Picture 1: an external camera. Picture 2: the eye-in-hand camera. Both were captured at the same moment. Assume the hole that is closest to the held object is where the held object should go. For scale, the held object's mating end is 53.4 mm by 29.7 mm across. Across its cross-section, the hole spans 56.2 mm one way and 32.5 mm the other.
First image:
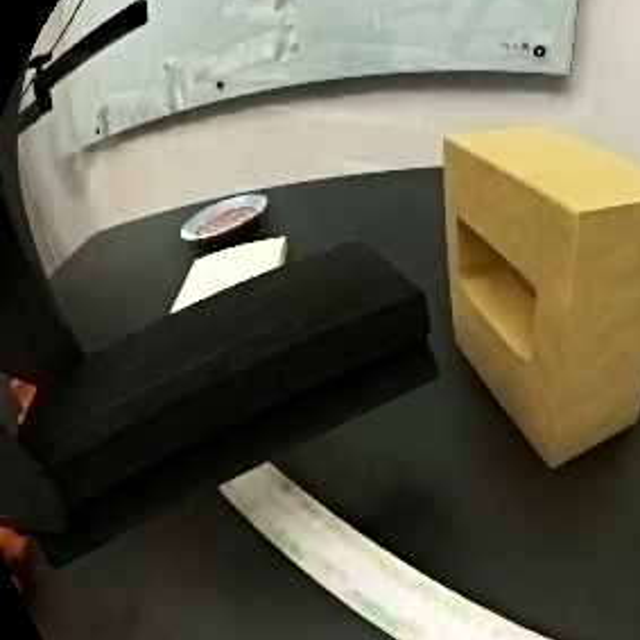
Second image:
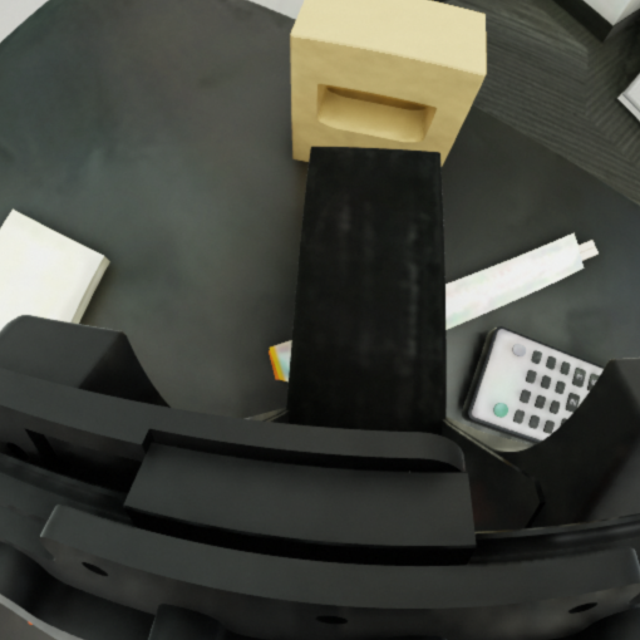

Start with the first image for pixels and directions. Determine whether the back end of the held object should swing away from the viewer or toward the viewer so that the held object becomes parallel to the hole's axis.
Away
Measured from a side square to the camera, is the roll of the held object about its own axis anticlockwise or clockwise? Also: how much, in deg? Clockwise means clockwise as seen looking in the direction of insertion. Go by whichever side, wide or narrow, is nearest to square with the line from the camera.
28° clockwise
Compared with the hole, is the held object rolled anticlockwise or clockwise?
Anticlockwise
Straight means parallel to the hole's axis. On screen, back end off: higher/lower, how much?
Lower, 3°
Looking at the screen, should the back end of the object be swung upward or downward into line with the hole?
upward
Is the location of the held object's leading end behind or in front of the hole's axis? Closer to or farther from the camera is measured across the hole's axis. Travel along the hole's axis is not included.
In front
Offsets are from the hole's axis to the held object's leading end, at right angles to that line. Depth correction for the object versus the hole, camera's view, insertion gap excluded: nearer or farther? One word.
farther
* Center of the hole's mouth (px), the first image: [490, 286]
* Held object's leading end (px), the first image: [397, 303]
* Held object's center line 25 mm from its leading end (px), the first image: [319, 334]
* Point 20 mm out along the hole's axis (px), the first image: [435, 303]
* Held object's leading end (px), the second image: [375, 166]
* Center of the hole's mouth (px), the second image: [373, 115]
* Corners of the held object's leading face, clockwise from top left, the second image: [310, 144], [440, 149], [432, 186], [316, 181]
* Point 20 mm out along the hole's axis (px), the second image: [366, 148]
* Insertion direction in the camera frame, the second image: [0.16, -0.89, 0.42]
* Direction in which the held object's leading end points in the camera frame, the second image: [0.05, -0.90, 0.43]
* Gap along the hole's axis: 34 mm
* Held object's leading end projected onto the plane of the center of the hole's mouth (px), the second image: [385, 107]
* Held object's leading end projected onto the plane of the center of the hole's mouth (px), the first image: [497, 273]
